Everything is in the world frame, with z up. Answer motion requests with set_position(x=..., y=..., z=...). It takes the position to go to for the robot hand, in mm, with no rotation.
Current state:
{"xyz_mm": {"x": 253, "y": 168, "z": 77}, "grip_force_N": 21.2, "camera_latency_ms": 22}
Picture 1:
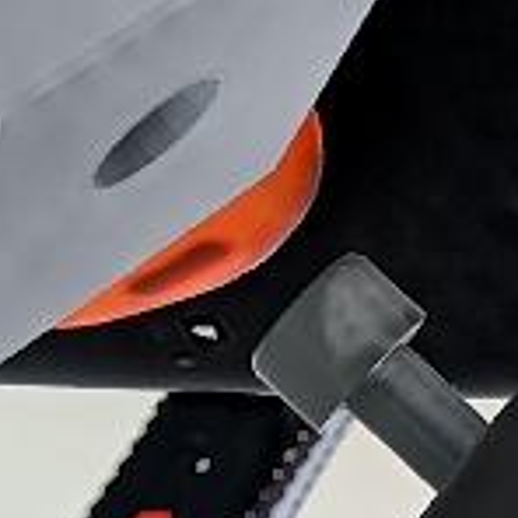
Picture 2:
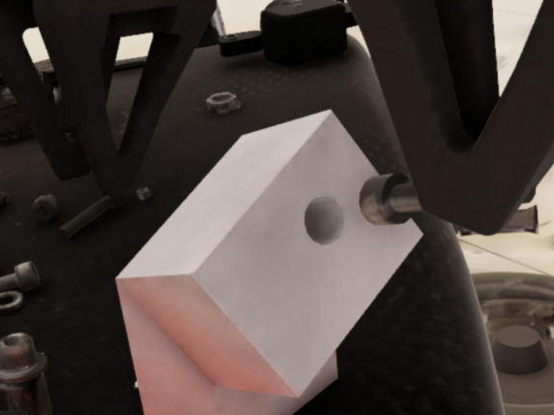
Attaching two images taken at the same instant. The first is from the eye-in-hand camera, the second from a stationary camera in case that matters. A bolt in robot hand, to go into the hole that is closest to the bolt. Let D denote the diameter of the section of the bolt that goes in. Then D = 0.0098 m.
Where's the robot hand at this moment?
{"x": 253, "y": 168, "z": 77}
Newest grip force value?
21.2 N
